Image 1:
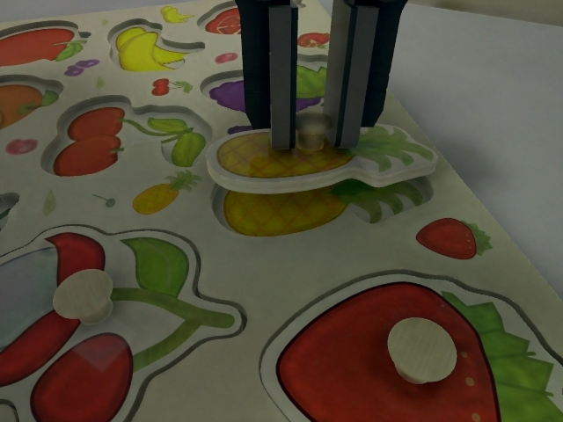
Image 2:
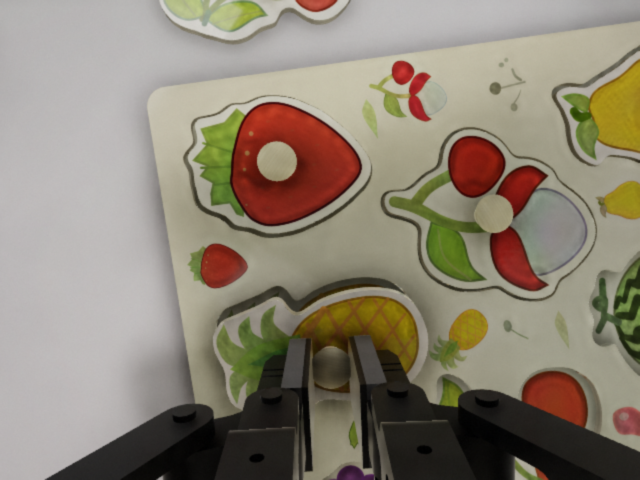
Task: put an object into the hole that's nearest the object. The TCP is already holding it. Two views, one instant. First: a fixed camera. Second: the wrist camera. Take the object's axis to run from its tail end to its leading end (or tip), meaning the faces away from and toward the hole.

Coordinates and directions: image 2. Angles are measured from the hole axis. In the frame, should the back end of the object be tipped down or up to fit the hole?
up
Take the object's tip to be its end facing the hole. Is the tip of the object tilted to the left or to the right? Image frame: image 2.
The tip is tilted to the right.
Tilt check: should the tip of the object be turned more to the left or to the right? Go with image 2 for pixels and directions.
left
